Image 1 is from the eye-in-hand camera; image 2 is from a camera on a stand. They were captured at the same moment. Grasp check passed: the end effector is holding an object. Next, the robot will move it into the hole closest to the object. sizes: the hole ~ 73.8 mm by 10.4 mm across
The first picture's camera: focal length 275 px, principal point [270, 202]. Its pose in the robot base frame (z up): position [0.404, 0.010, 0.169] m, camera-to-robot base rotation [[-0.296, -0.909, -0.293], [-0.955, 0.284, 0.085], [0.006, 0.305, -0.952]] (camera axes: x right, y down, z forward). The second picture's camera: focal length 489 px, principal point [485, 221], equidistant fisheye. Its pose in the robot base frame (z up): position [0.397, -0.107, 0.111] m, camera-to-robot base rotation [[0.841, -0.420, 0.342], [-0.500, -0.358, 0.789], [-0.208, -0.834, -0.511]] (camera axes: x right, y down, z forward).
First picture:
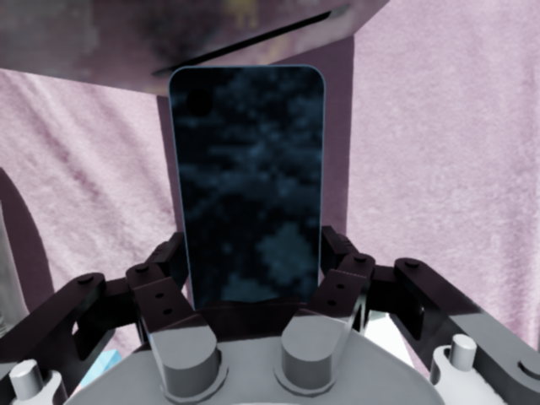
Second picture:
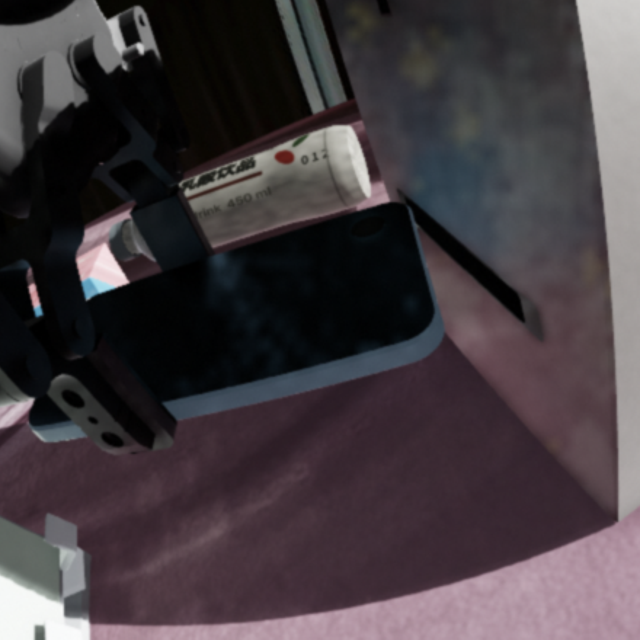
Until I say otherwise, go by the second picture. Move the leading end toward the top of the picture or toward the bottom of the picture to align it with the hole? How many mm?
down, 0.8 mm
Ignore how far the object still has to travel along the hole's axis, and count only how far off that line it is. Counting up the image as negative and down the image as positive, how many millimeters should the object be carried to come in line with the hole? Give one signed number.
+0.8 mm
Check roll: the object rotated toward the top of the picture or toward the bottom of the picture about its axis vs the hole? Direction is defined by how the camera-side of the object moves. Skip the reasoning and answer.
down
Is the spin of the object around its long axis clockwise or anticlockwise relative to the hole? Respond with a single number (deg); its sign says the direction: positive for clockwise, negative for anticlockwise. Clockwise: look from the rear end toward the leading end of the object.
+3
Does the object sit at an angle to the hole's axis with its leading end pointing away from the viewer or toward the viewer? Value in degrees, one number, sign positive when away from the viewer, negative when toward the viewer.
-12
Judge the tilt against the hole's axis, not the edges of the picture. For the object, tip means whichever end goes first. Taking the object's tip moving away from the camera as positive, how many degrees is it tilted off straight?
-12°
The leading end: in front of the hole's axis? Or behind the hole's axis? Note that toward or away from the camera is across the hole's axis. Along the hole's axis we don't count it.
behind
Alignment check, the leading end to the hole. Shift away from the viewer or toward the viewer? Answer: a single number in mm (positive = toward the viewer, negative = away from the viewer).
+3.9
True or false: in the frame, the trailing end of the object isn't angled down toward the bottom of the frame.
True
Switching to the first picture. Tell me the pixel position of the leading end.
[246, 66]
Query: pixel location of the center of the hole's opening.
[248, 43]
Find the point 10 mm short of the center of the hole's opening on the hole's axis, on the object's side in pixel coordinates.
[255, 67]
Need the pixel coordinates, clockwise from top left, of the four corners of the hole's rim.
[166, 68], [332, 9], [327, 18], [174, 72]
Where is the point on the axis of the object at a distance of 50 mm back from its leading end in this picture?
[251, 175]
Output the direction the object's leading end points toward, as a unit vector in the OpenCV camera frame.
[-0.03, -0.96, -0.28]
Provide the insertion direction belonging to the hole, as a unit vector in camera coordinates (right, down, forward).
[-0.30, -0.91, -0.29]
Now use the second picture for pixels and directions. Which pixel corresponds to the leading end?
[425, 259]
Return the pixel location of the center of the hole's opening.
[453, 248]
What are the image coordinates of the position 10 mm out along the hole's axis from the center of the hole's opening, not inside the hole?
[424, 263]
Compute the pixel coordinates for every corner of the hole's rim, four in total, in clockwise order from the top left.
[403, 194], [519, 294], [526, 325], [411, 219]
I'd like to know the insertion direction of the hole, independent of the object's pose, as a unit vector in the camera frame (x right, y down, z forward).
[0.84, -0.42, 0.34]
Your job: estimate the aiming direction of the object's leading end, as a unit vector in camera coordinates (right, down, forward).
[0.95, -0.28, 0.13]
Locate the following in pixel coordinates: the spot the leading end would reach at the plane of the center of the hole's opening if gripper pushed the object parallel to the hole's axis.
[449, 247]
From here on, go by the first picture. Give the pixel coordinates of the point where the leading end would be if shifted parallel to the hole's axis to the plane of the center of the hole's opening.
[240, 46]
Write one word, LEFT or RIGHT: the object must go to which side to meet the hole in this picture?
RIGHT
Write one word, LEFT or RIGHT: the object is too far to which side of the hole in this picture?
LEFT
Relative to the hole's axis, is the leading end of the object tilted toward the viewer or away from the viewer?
away
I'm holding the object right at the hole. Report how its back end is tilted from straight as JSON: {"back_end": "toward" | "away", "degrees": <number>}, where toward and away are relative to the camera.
{"back_end": "toward", "degrees": 2}
